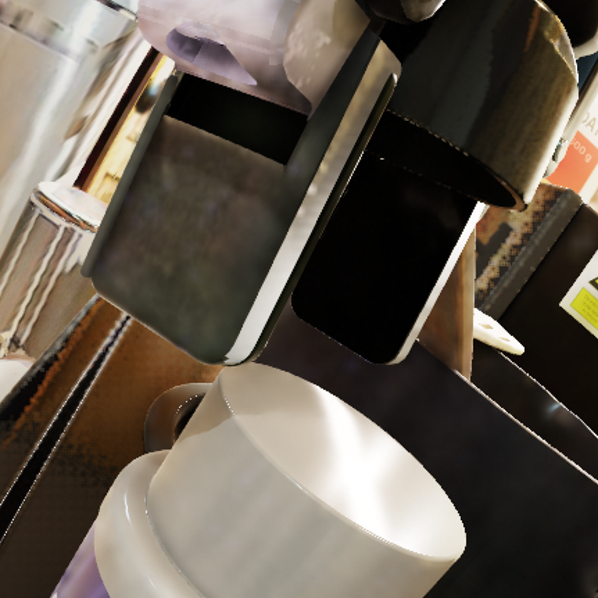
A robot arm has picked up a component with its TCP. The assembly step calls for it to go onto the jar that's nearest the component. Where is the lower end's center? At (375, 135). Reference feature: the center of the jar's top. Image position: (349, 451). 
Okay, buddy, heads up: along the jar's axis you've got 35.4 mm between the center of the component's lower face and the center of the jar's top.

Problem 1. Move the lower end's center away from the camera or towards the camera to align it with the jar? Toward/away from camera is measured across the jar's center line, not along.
towards

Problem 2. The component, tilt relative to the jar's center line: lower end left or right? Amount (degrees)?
right, 7°

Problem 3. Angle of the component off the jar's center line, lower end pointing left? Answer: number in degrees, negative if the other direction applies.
-7

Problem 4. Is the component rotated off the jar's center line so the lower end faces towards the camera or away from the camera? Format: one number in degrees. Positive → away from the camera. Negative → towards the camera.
-3

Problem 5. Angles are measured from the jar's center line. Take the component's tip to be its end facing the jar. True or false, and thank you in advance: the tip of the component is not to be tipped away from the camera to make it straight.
False

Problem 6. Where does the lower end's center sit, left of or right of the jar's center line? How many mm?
left, 20.4 mm

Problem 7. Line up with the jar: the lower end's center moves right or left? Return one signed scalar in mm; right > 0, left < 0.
20.4
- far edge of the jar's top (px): (360, 411)
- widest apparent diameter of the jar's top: 301 px
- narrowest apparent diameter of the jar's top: 95 px
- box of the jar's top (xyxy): [218, 360, 468, 557]
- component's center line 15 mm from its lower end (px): (419, 42)
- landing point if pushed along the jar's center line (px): (240, 345)
